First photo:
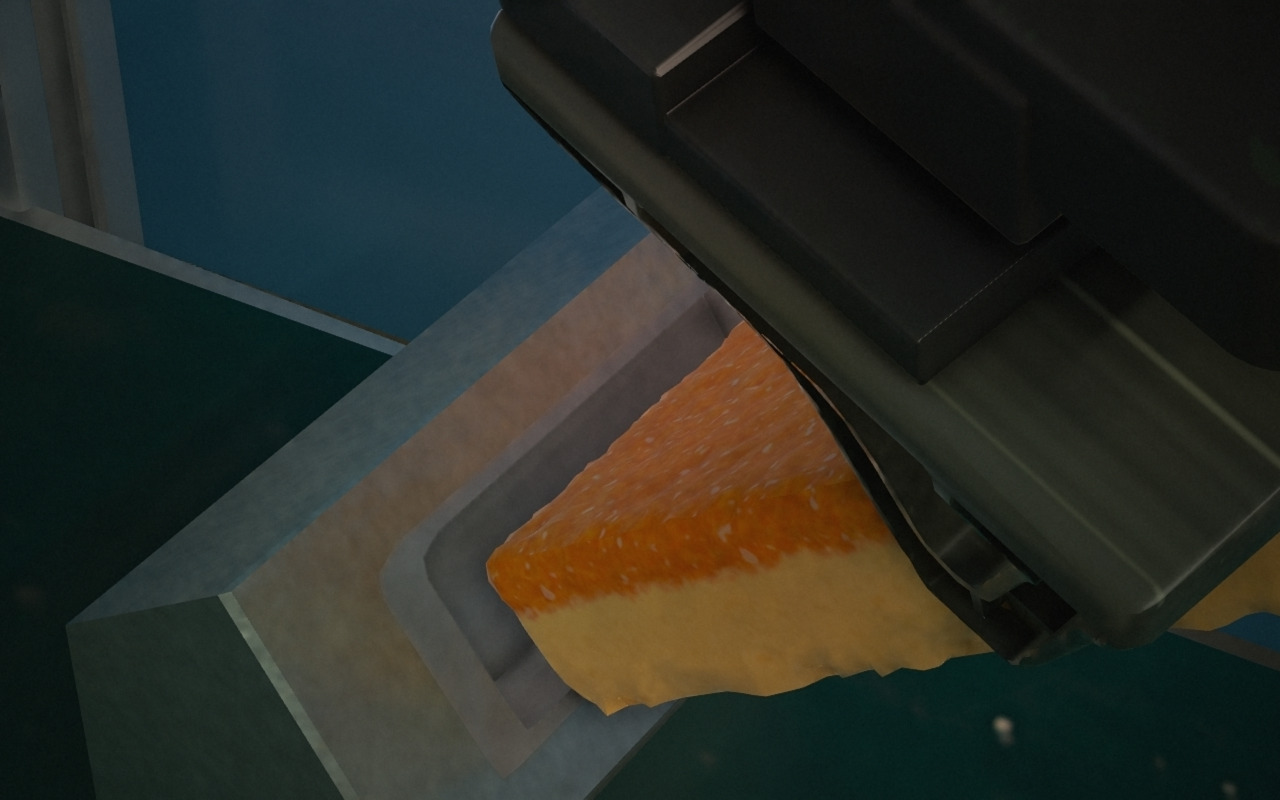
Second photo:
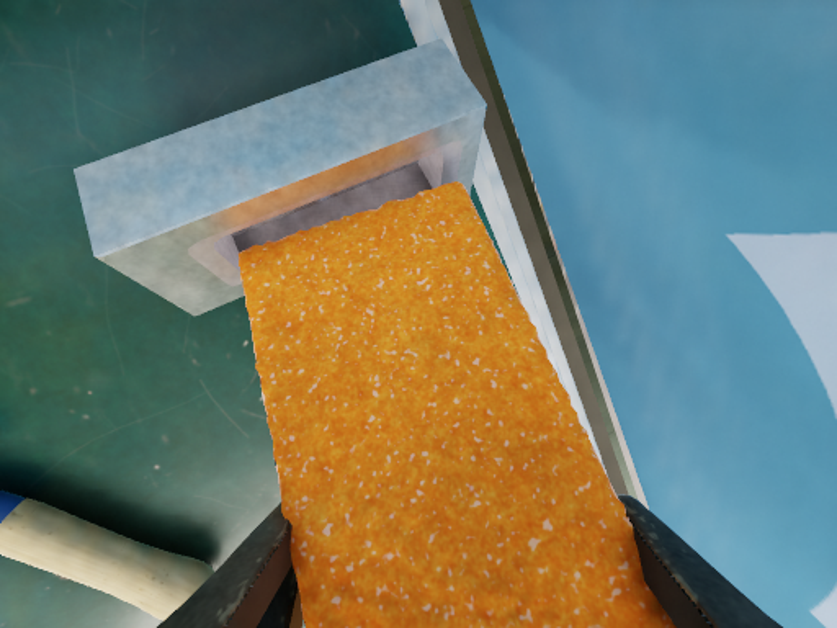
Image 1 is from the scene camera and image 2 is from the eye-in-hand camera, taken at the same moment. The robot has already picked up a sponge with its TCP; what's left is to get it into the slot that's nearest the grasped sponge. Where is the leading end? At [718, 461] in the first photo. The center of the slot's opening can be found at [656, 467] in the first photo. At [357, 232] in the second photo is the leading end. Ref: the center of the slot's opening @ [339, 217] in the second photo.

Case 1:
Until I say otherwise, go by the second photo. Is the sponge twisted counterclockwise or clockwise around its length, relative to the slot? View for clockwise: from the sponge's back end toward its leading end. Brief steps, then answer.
Across its leading end, its midline runs from [251, 266] to [460, 199]
Matched to the slot, that would run from [249, 264] to [460, 201]
So it's rolled about 2° counterclockwise
Final answer: counterclockwise
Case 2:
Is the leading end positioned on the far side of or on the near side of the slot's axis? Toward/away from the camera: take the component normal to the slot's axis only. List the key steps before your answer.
The second photo: leading end at [357, 232], slot at [339, 217]
The first photo: leading end at [718, 461], slot at [656, 467]
Let g be the gap along the axis, d the offset away from the second photo's camera, and s the offset to the right in the second photo
s ≈ 3.1 mm
In the second photo it looks 6.3 mm out along the axis: 0.83 g + 0.56 d - 0.01 s = 6.3
In the first photo it looks 0.8 mm across the axis (down is positive): 0.88 d - 0.47 s = 0.8
Solving: g = 5.9 mm, d = 2.6 mm
Final answer: far side
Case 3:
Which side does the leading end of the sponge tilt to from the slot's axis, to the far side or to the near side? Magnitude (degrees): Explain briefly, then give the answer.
If it were straight, the sponge would be seen about 59° from end-on
It's seen about 54° from end-on
Its back end leans 59 - 54 = 5° to the near side, so its leading end points to the far side
Final answer: far side, 5°
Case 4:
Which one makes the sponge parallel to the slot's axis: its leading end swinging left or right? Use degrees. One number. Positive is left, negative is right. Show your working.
Leading end at [357, 232]
50 mm back along its center line: [407, 381]
If it were straight, that would be at [428, 376]
The difference has a component of 20.6 px left
At about 3.73 px/mm, that's 20.6 / 3.73 = 5.5 mm
Its back end leans asin(5.5 / 50) = 6° that way, so its leading end points right
Final answer: 6
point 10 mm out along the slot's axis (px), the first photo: [718, 453]
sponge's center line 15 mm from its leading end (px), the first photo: [800, 440]
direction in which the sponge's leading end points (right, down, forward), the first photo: [-0.57, 0.17, 0.81]
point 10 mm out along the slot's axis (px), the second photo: [351, 243]
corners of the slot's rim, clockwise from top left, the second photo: [208, 242], [443, 149], [440, 197], [244, 278]
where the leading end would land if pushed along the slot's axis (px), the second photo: [350, 217]
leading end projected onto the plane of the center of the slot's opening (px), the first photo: [682, 468]
